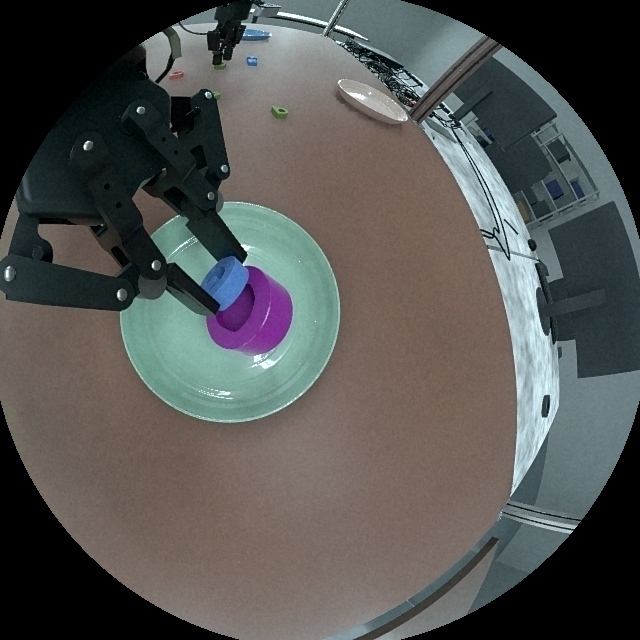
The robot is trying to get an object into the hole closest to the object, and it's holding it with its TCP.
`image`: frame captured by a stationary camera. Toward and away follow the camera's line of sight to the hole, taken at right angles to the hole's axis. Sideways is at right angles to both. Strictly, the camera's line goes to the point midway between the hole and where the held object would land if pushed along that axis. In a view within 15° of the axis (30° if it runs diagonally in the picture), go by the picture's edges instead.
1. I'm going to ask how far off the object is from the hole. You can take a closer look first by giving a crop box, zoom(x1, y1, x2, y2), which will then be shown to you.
zoom(180, 240, 300, 360)
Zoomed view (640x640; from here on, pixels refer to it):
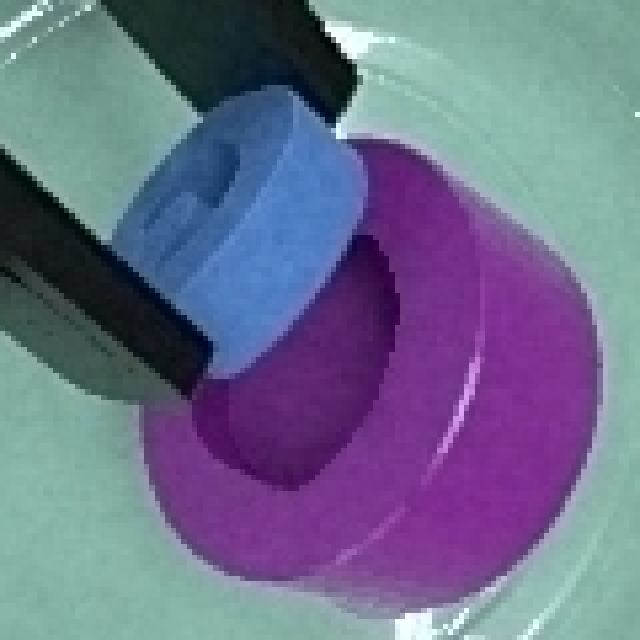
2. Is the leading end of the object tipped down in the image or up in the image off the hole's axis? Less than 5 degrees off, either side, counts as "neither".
Down
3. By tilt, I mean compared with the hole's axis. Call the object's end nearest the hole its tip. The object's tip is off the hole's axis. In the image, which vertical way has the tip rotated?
Down
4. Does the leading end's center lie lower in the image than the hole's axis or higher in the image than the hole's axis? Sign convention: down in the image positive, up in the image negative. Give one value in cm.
-0.8
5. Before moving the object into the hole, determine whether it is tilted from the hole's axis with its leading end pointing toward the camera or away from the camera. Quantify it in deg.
Toward, 14 degrees
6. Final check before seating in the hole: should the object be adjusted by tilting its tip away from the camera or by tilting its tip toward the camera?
It should be adjusted by tilting its tip 14° away from the camera.
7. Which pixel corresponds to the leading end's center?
(266, 258)
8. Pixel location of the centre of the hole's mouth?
(290, 347)
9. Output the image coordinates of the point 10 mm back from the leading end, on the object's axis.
(204, 206)
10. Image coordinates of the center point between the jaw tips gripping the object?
(220, 234)
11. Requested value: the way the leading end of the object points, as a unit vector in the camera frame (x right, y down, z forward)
[0.46, 0.49, 0.74]
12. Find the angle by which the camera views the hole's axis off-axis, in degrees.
47 degrees
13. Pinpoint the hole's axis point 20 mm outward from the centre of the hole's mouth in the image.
(167, 291)
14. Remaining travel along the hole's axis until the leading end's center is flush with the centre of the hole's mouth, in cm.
0.8 cm
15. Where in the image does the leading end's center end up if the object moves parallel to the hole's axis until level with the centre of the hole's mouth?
(309, 281)
